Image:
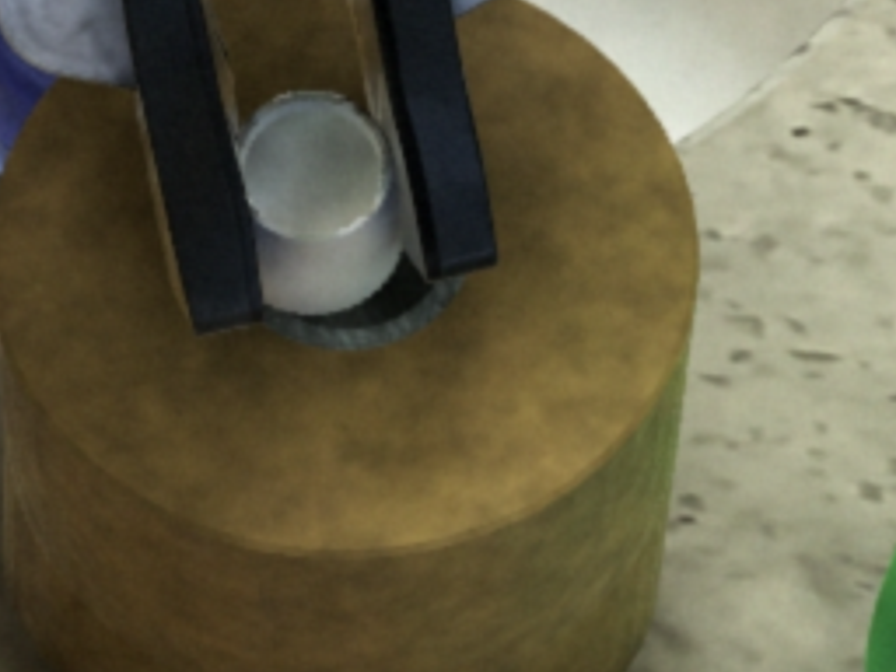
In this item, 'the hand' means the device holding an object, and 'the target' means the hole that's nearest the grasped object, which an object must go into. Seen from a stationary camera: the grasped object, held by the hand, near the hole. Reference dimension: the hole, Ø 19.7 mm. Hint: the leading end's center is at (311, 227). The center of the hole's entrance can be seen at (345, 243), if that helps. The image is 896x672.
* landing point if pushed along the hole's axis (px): (311, 245)
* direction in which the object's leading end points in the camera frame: [-0.12, 0.33, 0.94]
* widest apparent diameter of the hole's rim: 202 px
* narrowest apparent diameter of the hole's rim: 169 px
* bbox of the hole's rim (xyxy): [245, 160, 446, 328]
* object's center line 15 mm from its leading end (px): (312, 174)
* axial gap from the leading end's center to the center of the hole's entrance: 3.2 mm
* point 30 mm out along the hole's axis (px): (346, 71)

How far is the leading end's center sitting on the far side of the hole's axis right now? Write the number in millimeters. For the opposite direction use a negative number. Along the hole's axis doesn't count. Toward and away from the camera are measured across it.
-0.2

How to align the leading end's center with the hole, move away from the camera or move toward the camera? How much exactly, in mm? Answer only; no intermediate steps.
away, 0.2 mm

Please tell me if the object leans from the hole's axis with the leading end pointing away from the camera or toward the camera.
away
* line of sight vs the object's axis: 19°
